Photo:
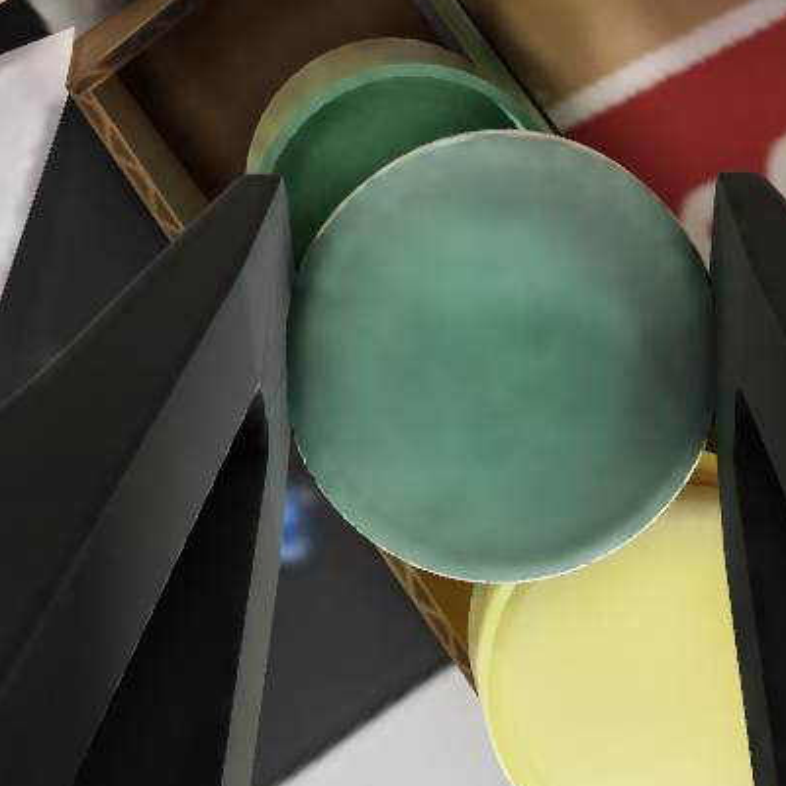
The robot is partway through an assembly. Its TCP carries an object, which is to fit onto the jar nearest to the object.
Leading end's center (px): (503, 337)
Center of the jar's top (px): (411, 224)
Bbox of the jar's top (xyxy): [246, 63, 570, 385]
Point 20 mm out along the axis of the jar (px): (436, 275)

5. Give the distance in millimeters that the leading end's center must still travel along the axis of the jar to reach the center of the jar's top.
Hard to tell from nearly end-on: probably 6 to 21 mm. A look from the side would help.
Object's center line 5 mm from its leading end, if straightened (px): (512, 354)
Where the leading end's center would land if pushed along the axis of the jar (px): (488, 312)

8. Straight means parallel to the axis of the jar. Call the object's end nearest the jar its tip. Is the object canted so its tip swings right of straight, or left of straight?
Right

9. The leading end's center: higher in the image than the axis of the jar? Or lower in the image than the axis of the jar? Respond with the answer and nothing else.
Lower

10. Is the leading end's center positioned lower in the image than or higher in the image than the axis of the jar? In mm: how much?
Lower, 7.1 mm

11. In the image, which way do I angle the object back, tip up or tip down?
Tip up

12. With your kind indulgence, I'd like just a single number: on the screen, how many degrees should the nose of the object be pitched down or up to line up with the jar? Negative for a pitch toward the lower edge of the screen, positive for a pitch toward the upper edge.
+5°
